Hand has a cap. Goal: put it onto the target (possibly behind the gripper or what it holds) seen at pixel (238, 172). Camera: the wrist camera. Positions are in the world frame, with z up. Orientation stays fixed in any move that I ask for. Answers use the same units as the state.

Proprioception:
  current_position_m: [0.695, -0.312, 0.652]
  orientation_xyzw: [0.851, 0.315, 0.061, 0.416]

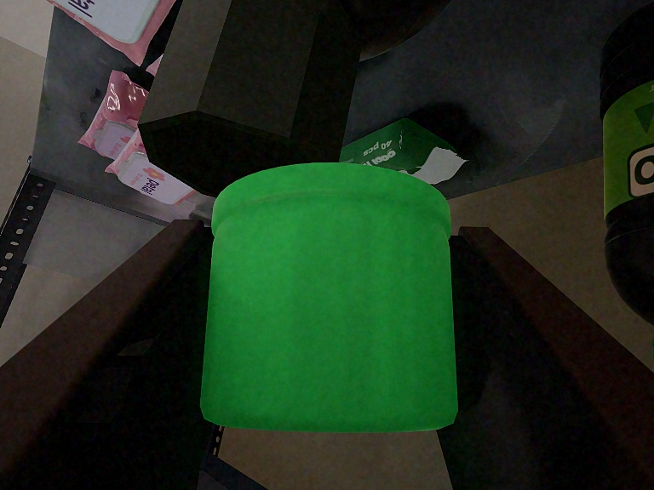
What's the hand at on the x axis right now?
0.695 m
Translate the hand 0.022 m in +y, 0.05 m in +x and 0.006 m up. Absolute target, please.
[0.745, -0.290, 0.658]
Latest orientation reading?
[0.851, 0.315, 0.061, 0.416]
